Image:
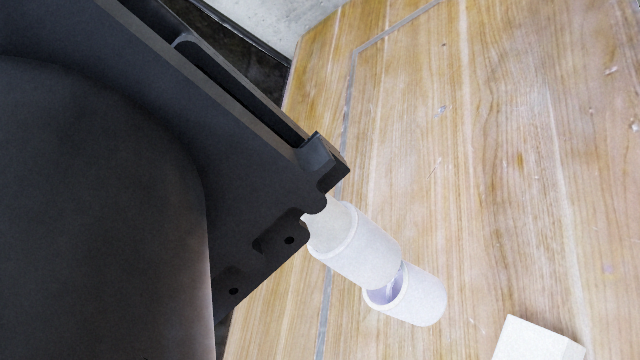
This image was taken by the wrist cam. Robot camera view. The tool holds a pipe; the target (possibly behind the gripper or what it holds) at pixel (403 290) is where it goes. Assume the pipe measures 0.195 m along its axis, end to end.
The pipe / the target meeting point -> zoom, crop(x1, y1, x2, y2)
crop(250, 160, 450, 360)
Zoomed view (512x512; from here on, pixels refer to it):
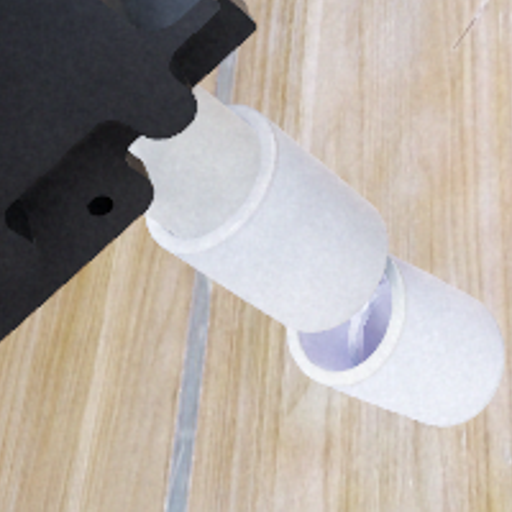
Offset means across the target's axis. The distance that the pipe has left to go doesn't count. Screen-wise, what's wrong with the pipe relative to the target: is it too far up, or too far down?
It's too far up on the screen.
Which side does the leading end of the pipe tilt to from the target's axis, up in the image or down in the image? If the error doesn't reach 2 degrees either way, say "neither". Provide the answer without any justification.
Down
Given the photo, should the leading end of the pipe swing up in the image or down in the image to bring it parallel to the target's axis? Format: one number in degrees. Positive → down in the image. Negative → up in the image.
-7
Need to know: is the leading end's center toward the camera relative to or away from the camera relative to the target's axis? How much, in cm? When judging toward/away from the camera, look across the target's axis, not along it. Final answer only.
Away, 0.2 cm
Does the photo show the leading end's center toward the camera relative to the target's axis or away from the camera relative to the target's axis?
Away
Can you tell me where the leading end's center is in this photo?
[325, 261]
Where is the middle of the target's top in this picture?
[393, 334]
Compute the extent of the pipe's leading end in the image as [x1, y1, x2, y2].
[265, 194, 390, 333]
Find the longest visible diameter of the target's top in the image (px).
114 px
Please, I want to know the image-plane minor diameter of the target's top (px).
91 px
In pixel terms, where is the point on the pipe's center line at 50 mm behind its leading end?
[185, 160]
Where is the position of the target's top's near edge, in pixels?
[437, 355]
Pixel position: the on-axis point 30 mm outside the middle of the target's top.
[315, 298]
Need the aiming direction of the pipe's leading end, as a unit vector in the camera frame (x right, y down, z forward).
[0.64, 0.52, 0.57]
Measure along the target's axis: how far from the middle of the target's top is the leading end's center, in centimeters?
3.0 cm
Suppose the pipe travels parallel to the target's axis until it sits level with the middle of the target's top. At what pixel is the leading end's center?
[401, 299]
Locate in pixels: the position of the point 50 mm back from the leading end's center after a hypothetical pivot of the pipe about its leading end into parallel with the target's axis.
[168, 185]
